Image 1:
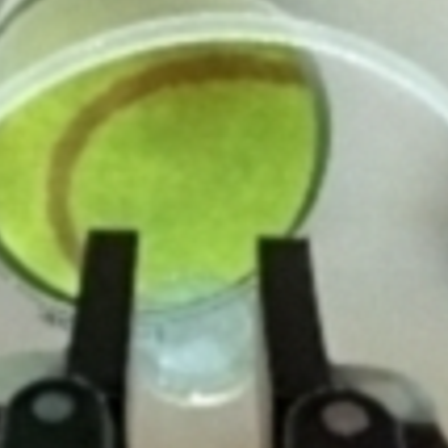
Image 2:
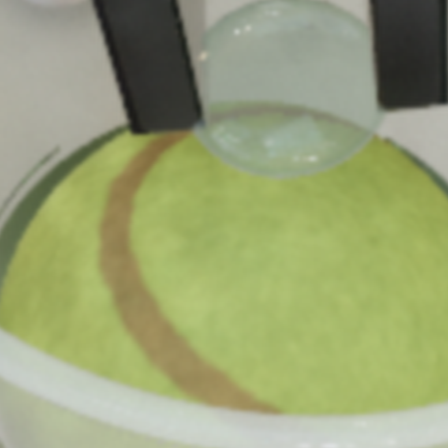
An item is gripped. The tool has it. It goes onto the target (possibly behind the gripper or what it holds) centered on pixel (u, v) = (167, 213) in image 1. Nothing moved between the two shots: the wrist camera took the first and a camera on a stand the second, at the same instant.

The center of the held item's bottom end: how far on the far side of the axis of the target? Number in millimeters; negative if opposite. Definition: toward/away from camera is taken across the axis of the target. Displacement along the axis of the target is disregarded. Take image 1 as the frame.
3

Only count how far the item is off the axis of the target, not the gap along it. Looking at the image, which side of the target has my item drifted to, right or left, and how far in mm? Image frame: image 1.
Left, 1 mm

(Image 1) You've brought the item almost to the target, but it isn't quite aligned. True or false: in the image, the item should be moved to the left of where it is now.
False

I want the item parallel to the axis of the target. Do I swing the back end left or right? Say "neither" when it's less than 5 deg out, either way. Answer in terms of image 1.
right

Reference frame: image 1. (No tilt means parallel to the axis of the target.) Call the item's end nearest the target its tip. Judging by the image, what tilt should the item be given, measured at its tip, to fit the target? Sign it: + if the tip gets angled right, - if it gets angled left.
-10°
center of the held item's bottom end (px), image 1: [193, 326]
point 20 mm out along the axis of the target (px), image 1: [188, 280]
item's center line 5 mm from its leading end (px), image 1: [193, 348]
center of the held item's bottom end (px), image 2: [290, 101]
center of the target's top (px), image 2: [270, 213]
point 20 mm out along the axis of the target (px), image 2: [285, 111]
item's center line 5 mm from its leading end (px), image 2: [285, 73]
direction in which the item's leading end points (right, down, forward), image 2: [-0.05, 0.54, 0.84]
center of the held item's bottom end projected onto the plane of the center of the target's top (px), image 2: [270, 239]
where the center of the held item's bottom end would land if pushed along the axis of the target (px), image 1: [165, 232]

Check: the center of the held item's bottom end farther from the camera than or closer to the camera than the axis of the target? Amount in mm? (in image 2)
closer, 3 mm

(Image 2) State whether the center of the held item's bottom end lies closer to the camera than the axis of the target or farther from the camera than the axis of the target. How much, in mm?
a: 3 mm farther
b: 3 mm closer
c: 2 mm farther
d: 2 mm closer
b
